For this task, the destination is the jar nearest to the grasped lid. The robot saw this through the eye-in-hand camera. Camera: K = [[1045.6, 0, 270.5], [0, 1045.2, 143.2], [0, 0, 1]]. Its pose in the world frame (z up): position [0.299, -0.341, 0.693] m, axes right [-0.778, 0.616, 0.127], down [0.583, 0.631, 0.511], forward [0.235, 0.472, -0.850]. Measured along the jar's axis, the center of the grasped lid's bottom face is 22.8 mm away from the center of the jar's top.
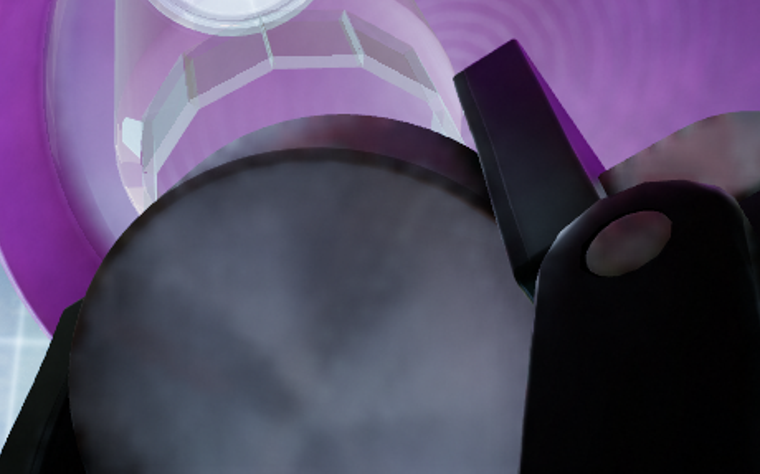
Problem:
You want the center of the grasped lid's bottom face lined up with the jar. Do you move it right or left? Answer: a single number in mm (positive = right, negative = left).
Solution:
0
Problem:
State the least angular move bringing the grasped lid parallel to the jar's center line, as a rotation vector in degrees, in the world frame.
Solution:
[-26, -3, 0]
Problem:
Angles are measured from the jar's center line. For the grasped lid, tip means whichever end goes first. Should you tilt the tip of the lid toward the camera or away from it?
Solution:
toward
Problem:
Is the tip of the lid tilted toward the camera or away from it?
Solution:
away
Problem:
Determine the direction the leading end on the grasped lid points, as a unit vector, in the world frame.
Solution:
[-0.05, 0.44, -0.90]
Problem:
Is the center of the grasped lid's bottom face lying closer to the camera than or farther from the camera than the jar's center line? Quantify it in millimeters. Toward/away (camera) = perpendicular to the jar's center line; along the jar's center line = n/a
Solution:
0 mm
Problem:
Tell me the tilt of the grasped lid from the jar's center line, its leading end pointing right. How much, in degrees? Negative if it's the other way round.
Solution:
13
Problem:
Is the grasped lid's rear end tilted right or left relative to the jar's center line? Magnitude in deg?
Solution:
13° left
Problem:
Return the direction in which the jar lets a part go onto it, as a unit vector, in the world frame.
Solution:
[0.00, 0.00, -1.00]
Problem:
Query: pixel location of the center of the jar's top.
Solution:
[308, 202]
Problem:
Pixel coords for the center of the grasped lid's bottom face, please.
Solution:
[348, 343]
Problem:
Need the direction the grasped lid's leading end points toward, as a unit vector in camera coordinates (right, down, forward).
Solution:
[0.20, -0.21, 0.96]
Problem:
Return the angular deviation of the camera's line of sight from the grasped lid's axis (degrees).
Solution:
24
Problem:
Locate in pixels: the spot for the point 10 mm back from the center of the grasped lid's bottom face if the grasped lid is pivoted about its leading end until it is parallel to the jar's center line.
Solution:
[371, 424]
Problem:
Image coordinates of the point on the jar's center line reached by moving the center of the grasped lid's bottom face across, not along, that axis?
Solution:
[347, 342]
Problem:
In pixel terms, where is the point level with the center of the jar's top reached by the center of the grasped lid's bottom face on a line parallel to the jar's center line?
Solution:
[309, 203]
